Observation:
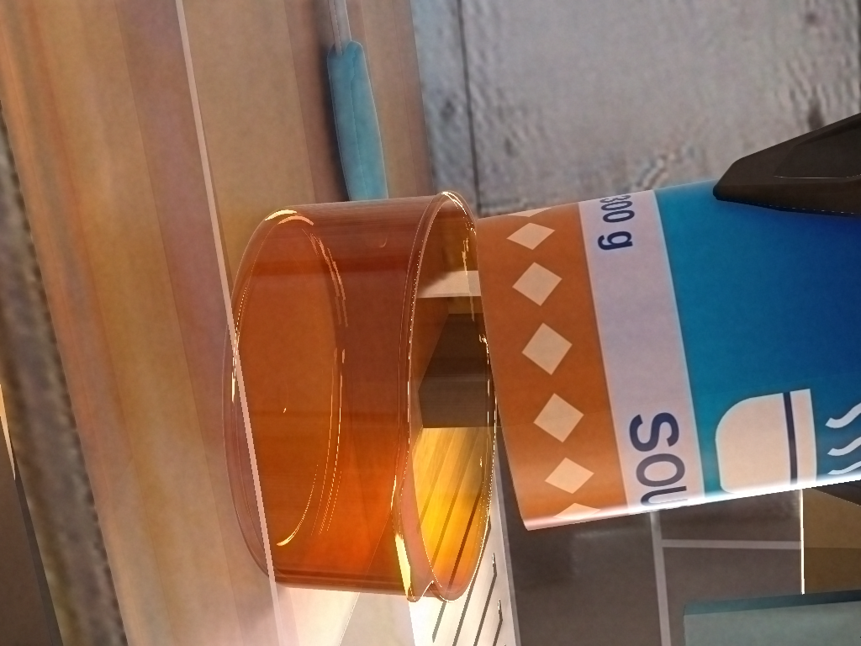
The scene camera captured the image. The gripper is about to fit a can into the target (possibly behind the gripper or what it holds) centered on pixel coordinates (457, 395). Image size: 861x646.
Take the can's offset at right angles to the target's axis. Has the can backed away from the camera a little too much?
Yes
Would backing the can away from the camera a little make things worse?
Yes
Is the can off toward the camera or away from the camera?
away from the camera
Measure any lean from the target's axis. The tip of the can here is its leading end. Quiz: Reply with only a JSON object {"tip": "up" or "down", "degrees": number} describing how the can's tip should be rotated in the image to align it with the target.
{"tip": "up", "degrees": 9}
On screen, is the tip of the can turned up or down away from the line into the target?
down
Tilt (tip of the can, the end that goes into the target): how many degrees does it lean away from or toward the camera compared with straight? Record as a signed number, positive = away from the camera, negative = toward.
-8°
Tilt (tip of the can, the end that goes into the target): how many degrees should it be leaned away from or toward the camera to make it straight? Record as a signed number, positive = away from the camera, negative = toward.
8°
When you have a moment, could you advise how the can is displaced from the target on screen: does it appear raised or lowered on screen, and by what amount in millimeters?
Raised, 4 mm
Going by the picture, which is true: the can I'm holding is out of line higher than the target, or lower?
higher
